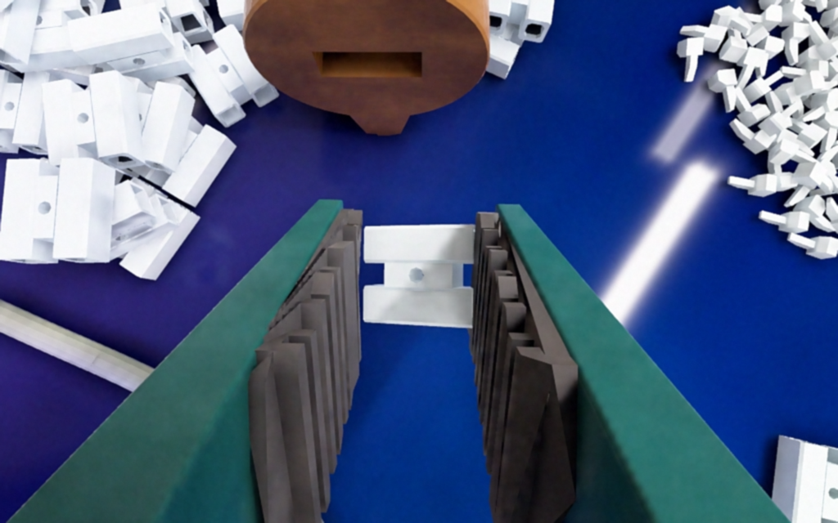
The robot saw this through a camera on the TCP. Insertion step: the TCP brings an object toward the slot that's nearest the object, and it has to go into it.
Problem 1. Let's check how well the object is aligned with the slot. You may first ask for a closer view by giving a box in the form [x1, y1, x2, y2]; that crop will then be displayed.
[250, 0, 770, 520]
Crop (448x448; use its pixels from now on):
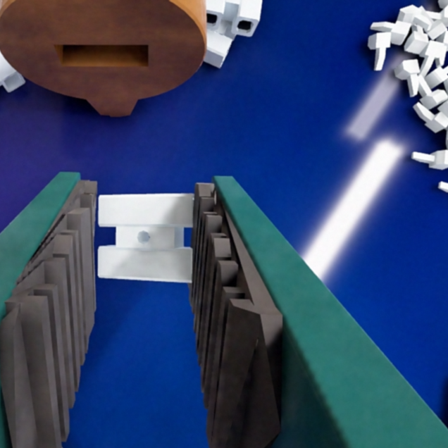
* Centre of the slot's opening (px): (103, 56)
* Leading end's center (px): (149, 195)
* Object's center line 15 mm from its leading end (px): (149, 266)
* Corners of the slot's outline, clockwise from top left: (53, 44), (148, 44), (148, 66), (62, 66)
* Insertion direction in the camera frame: [0.00, -0.99, 0.14]
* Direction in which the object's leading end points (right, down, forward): [0.01, -1.00, 0.00]
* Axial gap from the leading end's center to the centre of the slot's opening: 34.7 mm
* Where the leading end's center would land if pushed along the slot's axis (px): (150, 42)

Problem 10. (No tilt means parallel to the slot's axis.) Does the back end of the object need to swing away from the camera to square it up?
No

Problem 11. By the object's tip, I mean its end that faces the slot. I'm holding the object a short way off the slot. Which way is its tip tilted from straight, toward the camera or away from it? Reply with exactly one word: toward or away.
toward

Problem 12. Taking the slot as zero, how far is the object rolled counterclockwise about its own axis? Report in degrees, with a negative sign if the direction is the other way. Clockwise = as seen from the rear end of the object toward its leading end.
19

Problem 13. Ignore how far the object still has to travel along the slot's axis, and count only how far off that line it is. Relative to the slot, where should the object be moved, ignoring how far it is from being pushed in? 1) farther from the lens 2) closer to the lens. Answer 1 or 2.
1

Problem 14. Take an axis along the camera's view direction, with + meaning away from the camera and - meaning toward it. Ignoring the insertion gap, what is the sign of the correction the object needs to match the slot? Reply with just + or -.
+

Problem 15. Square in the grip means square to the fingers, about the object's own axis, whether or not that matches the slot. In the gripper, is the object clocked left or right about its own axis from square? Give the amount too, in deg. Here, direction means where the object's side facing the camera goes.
Left, 20 degrees
